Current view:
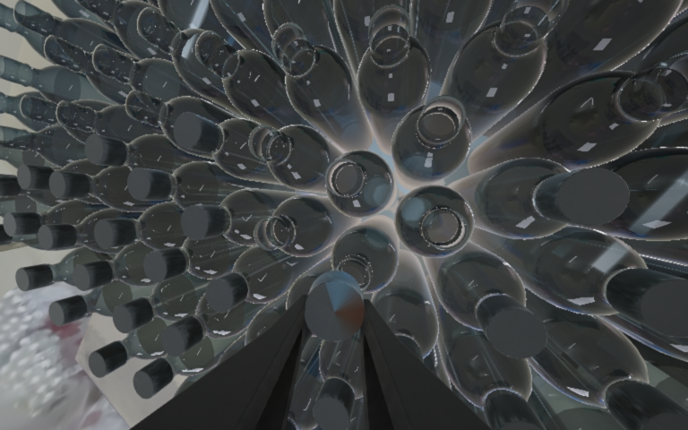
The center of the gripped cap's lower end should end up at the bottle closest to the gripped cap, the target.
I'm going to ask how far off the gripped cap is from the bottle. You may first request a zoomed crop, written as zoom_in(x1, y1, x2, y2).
zoom_in(290, 240, 390, 340)
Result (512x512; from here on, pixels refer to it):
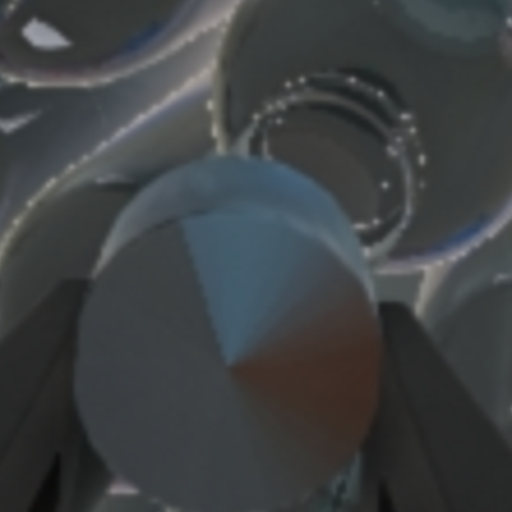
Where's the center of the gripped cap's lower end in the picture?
(233, 288)
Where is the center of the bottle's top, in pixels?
(304, 207)
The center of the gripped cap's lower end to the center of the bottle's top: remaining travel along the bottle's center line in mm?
30 mm
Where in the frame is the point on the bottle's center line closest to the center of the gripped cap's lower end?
(235, 311)
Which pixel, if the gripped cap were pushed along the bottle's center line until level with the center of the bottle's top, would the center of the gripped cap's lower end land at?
(302, 189)
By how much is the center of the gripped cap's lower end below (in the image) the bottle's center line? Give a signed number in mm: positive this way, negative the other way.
-2
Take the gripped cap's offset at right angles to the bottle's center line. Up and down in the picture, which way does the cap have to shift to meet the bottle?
Down
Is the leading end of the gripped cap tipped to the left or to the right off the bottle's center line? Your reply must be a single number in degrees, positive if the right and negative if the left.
-16
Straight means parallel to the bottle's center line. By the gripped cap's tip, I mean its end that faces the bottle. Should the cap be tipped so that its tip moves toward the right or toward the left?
Its tip should move toward the right.
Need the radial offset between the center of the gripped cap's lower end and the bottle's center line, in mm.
2 mm
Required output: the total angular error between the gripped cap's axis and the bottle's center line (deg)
16°
